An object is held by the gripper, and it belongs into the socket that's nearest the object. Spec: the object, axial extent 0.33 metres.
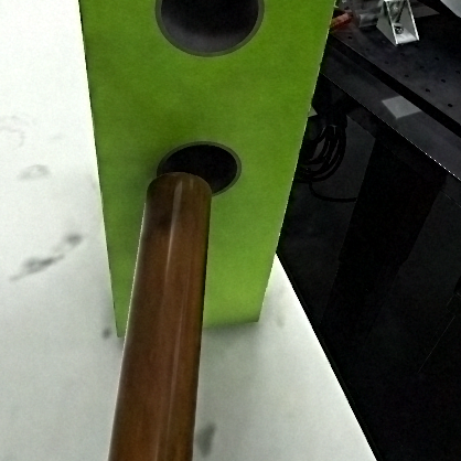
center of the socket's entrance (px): [199, 171]
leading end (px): [180, 184]
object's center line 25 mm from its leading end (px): [169, 286]
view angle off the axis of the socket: 50°
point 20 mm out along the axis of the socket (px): [204, 238]
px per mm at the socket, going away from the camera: 2.5
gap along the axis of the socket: 0.0044 m
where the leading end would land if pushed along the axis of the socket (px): [180, 170]
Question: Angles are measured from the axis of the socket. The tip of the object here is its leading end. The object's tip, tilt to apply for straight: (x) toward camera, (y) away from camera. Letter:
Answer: y
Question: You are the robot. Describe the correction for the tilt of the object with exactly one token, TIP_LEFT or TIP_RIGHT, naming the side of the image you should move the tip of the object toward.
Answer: TIP_LEFT
